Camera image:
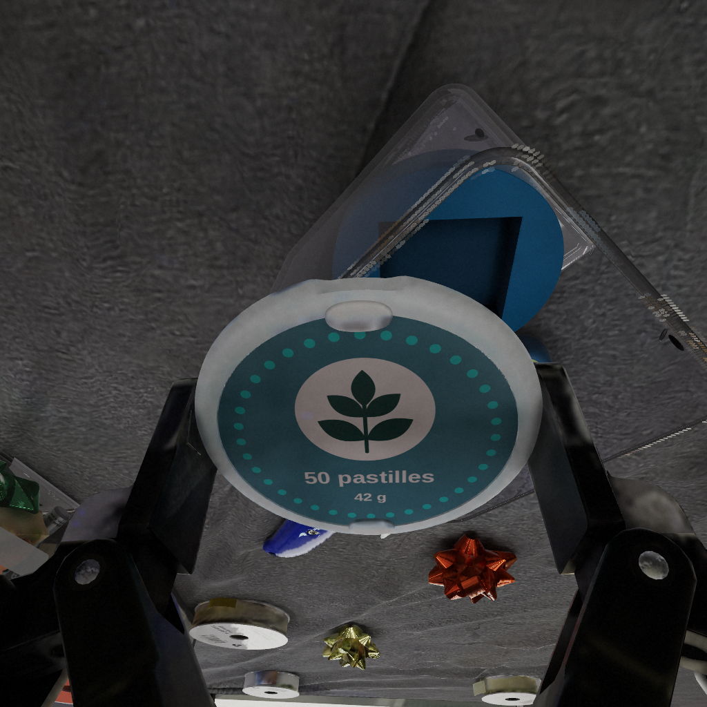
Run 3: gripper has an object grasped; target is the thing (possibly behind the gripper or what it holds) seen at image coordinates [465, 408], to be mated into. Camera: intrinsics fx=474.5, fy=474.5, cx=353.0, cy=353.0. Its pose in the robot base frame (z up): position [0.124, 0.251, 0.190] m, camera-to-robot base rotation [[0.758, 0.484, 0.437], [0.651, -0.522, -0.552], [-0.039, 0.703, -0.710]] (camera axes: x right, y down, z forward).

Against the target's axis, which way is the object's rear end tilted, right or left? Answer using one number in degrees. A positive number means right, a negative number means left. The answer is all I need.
2

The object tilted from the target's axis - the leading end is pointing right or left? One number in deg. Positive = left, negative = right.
2

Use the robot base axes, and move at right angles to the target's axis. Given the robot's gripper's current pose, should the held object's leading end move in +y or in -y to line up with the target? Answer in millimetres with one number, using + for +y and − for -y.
10.6

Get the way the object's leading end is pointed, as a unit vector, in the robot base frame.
[0.09, -0.11, -0.99]

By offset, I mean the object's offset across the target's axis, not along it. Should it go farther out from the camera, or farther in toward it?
Farther out from the camera, 11.9 mm.

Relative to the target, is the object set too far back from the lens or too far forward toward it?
Too far forward toward the lens, 11.9 mm.

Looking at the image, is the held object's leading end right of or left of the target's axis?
left

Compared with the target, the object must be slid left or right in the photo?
Right

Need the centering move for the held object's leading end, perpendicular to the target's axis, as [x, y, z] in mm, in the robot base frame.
[25.1, 10.6, 0.0]

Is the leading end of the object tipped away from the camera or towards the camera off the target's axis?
away

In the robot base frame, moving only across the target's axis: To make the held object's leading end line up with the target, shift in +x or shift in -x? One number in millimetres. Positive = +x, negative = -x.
25.1

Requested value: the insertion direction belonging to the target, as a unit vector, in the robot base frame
[0.00, 0.00, -1.00]

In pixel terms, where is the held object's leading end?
[366, 423]

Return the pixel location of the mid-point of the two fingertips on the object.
[366, 372]

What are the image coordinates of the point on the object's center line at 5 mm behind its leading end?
[366, 438]

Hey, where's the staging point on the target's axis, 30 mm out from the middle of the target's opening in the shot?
[483, 516]

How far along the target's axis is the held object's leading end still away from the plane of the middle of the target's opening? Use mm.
12.1 mm

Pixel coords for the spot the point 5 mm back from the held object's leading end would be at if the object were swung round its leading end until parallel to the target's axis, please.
[366, 440]
